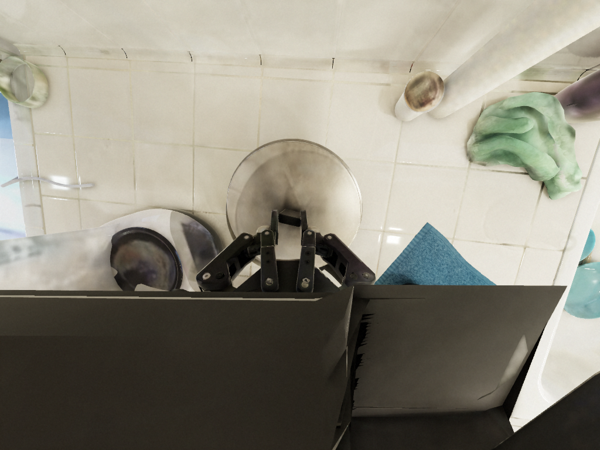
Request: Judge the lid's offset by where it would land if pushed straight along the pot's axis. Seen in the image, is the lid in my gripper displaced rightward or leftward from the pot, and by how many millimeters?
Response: Rightward, 14 mm
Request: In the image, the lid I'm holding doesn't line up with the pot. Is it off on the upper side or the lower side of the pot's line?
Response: upper
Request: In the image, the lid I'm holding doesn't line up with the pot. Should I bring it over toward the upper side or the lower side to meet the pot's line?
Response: lower
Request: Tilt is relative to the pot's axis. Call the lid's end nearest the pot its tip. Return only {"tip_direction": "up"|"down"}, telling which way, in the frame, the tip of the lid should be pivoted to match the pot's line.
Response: {"tip_direction": "down"}
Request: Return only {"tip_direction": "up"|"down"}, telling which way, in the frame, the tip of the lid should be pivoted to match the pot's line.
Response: {"tip_direction": "down"}
